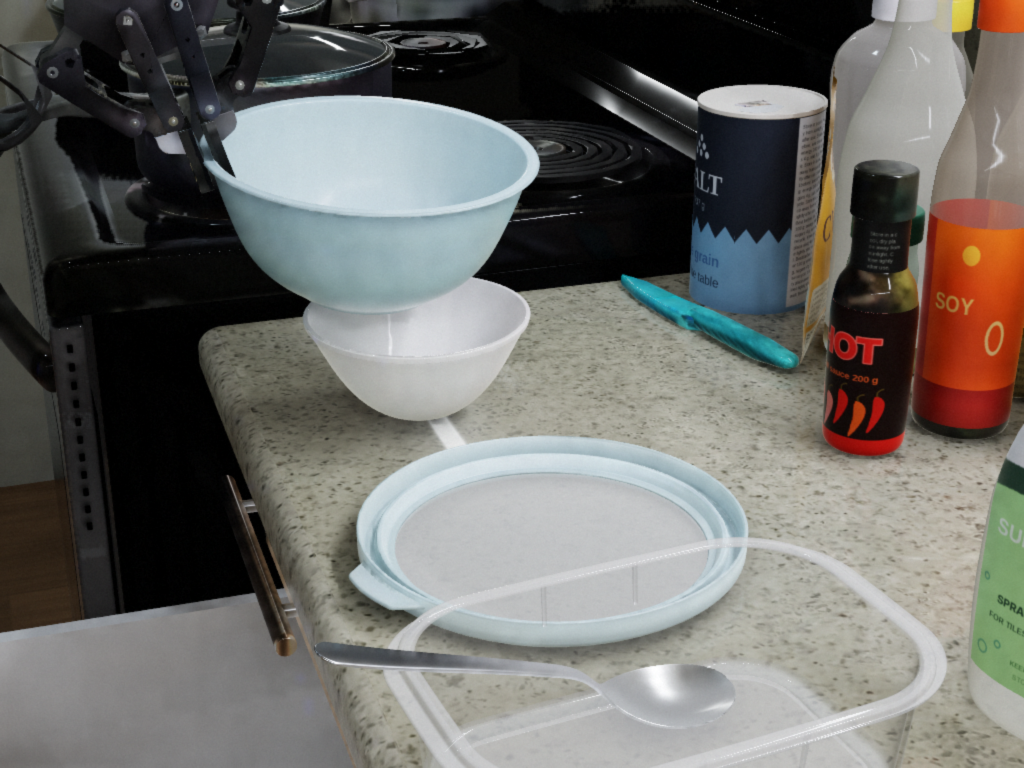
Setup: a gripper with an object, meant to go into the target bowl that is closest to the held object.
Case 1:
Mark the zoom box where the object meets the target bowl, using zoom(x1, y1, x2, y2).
zoom(50, 0, 640, 590)
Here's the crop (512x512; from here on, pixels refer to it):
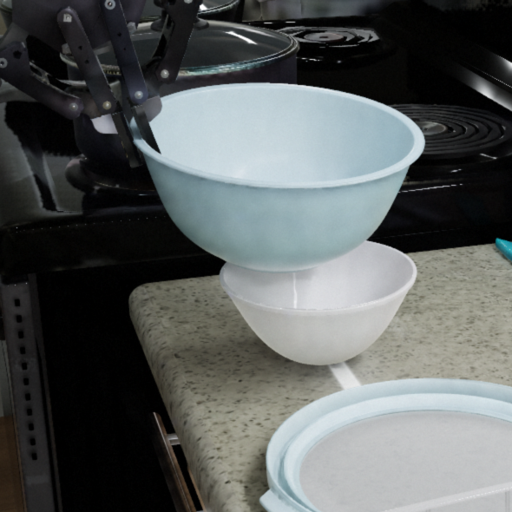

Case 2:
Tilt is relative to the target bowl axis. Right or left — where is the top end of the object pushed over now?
It is pushed over to the right.

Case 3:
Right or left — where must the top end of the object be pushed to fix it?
It must be pushed to the left.

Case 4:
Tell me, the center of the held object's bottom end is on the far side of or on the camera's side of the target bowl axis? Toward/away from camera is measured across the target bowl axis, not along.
far side

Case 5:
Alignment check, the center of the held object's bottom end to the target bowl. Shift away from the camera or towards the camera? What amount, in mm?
18.3 mm towards

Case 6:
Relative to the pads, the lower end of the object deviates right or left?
left

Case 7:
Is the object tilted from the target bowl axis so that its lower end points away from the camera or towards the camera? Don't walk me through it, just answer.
away
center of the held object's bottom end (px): (274, 246)
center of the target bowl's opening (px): (318, 273)
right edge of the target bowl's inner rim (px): (411, 270)
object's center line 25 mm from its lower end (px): (275, 212)
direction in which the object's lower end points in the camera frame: [-0.08, 0.88, 0.47]
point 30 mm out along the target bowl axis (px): (317, 229)
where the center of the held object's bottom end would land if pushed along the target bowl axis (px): (275, 264)
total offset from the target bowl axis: 33.7 mm
